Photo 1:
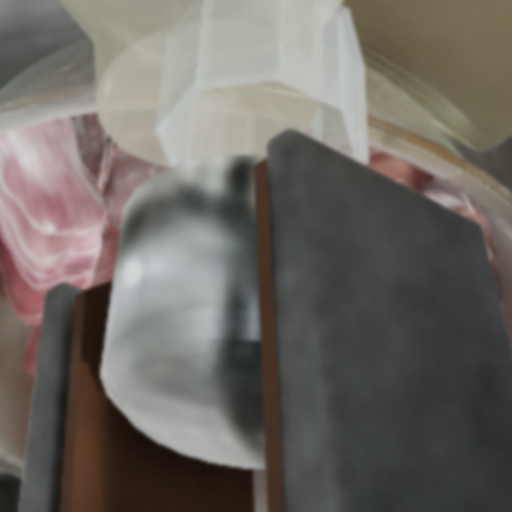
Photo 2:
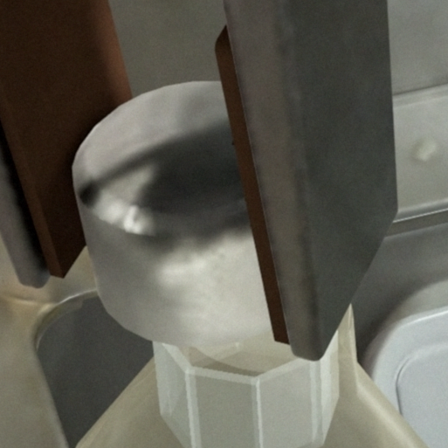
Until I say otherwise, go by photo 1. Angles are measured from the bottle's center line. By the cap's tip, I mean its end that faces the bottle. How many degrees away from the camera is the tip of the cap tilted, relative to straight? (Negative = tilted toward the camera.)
-4°

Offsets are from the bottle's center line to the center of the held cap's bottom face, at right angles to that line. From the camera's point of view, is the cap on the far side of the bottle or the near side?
The far side

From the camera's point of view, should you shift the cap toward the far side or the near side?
The near side
